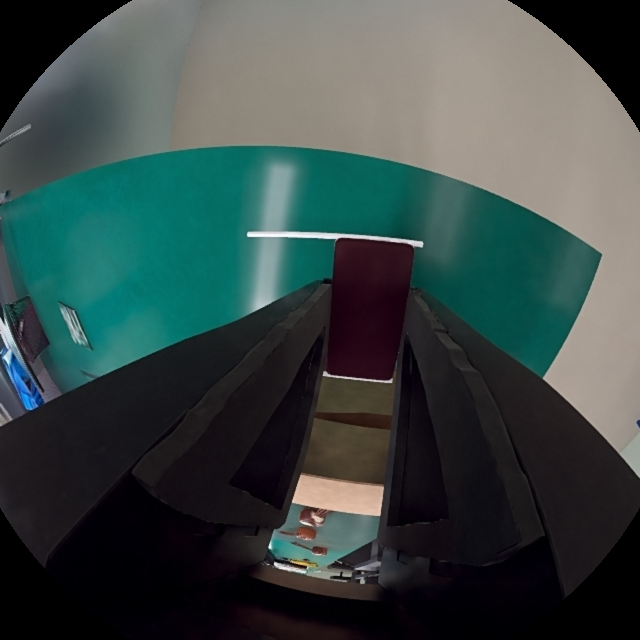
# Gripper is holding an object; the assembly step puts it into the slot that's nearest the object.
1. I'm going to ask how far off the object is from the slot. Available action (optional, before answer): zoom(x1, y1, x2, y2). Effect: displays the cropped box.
zoom(140, 170, 470, 500)
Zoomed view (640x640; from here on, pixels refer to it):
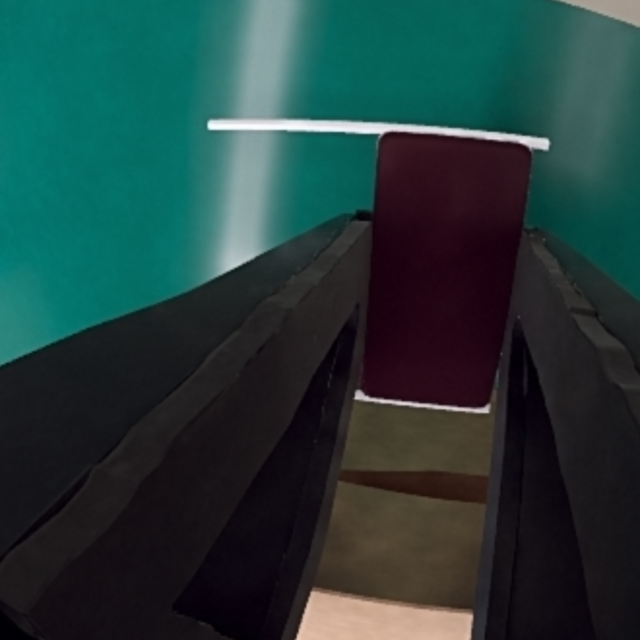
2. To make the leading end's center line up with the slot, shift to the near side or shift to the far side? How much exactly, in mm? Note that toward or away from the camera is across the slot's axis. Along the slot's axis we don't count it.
far side, 10.9 mm
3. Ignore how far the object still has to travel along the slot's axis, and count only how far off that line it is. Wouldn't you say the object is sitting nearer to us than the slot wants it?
Yes
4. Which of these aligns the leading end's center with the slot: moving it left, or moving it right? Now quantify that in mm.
right, 15.9 mm
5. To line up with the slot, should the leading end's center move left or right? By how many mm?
right, 15.9 mm
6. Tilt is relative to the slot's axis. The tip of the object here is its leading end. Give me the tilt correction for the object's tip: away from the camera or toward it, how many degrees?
Away from the camera, 12.4°
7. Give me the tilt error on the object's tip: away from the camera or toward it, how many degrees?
Toward the camera, 12.4°
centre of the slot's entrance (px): (427, 483)
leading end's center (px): (354, 399)
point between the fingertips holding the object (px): (443, 255)
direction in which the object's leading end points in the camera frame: [-0.06, 0.96, 0.29]
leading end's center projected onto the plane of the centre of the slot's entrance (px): (349, 513)
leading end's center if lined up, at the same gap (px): (449, 369)
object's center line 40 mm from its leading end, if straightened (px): (362, 157)
